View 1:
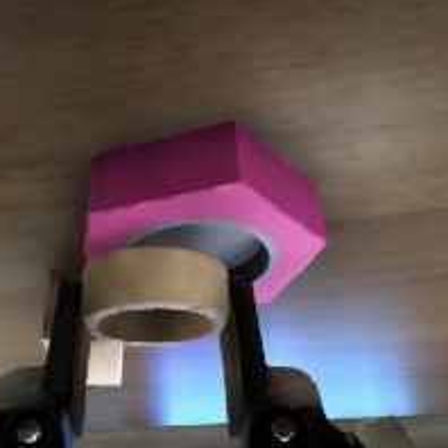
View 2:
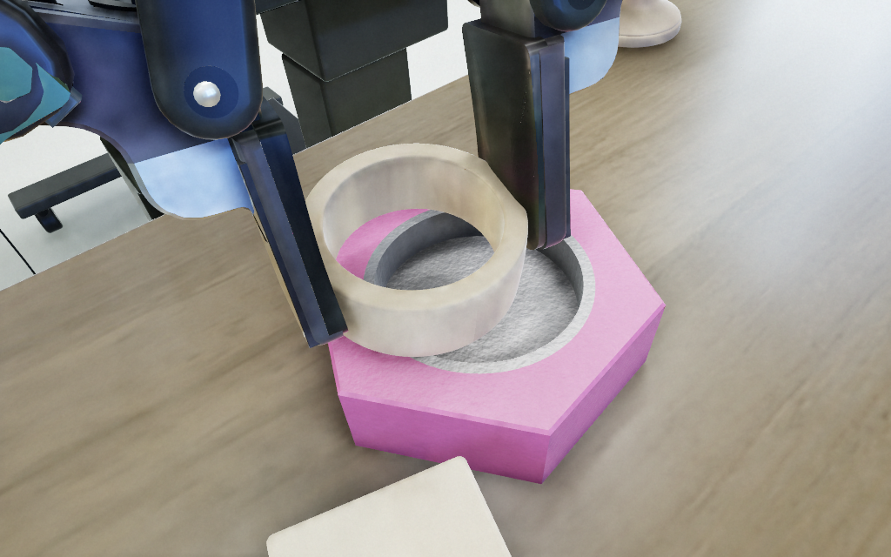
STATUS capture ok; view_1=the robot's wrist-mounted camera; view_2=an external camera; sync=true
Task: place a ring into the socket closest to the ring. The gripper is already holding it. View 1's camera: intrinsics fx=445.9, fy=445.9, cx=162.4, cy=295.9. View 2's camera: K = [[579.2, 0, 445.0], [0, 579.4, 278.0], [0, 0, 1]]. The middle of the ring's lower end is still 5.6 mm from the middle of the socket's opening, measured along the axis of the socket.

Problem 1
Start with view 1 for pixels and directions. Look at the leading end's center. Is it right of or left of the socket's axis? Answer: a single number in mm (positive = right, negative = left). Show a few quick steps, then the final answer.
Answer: Leading end at [154, 277], socket at [195, 266]
Gap along the axis ≈ 5.6 mm
Pushed straight in, it lands at [154, 260]
Its miss has a component of 40.3 px left
Scale that way ≈ 3.41 px/mm
Offset = 40.3 / 3.41 = 11.8 mm
Answer: -11.8

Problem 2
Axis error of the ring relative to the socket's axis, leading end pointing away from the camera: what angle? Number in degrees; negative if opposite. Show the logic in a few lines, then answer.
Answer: If it were straight, the ring would be seen about 61° from end-on
It's seen about 67° from end-on
Its tail end leans 67 - 61 = 6° away from the camera, so its leading end points toward the camera
Answer: -6

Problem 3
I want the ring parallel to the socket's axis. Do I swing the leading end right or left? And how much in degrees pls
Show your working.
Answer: Leading end at [154, 277]
10 mm back along its center line: [155, 311]
If it were straight, that would be at [154, 309]
The difference has a component of 0.2 px right
At about 3.63 px/mm, that's 0.2 / 3.63 = 0.1 mm
Its tail end leans asin(0.1 / 10) = 1° that way, so its leading end points left
Answer: Right, 1 degree

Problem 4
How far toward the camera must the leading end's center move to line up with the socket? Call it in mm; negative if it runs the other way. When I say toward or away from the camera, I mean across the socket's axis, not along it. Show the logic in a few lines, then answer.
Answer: View 1: leading end at [154, 277], socket at [195, 266]
View 2: leading end at [416, 268], socket at [477, 276]
Let g be the gap along the axis, d the offset away from view 1's camera, and s the offset to the right in view 1
s ≈ -11.8 mm
In view 1 it looks 2.5 mm out along the axis: 0.87 g + 0.5 d + 0.03 s = 2.5
In view 2 it looks 1.7 mm out along the axis: 0.68 g - 0.62 d + 0.39 s = 1.7
Solving: g = 5.6 mm, d = -4.0 mm
Answer: -4.0

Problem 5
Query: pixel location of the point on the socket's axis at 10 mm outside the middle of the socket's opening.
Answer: [196, 296]

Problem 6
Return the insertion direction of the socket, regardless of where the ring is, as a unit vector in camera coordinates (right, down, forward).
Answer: [-0.01, -0.90, 0.44]

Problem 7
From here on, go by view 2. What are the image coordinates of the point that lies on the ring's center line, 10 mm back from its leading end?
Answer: [414, 234]

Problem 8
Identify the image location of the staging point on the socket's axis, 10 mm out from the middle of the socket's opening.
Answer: [477, 241]

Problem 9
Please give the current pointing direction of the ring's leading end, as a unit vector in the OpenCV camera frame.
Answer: [-0.01, 0.61, 0.79]

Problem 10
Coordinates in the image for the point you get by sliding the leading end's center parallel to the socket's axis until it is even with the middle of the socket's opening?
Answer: [418, 287]

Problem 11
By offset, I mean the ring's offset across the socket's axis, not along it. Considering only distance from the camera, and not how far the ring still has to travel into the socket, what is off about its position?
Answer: It is too close to the camera

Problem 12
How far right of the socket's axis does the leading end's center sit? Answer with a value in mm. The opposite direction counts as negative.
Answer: -12.3
